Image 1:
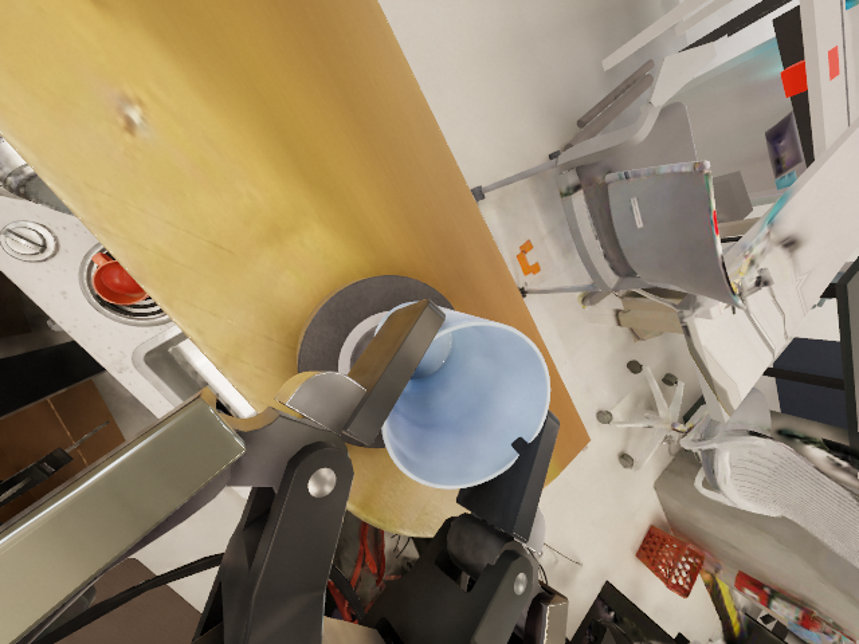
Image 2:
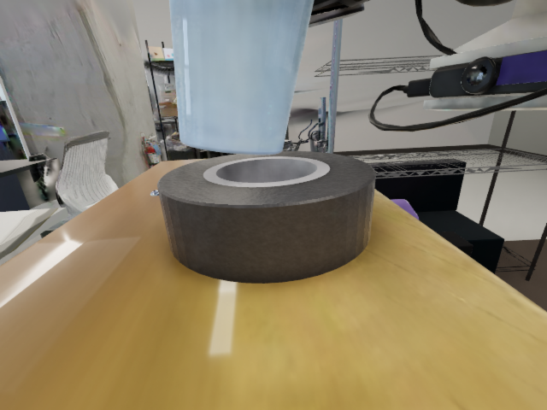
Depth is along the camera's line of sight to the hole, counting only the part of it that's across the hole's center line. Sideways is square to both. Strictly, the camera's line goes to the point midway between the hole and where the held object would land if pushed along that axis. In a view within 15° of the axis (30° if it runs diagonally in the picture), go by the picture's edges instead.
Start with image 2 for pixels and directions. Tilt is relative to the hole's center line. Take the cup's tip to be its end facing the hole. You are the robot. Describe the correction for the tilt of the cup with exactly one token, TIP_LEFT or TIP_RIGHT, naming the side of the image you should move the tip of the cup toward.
TIP_RIGHT
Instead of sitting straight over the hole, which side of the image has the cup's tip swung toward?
Left
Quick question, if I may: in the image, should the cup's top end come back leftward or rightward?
It should come back 9° leftward.
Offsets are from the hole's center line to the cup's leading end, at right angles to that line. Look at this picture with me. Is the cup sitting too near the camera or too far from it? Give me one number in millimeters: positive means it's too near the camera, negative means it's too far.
+6.1 mm
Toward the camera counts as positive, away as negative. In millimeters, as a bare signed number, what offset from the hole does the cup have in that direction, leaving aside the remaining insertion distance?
6.1
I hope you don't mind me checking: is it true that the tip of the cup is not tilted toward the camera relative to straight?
No
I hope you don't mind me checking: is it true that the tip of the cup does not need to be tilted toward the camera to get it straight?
Yes
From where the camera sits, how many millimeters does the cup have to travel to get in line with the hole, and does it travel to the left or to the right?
12.8 mm, to the right
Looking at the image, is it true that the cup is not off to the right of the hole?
Yes
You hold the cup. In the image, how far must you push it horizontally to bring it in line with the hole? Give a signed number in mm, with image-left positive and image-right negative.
-12.8 mm
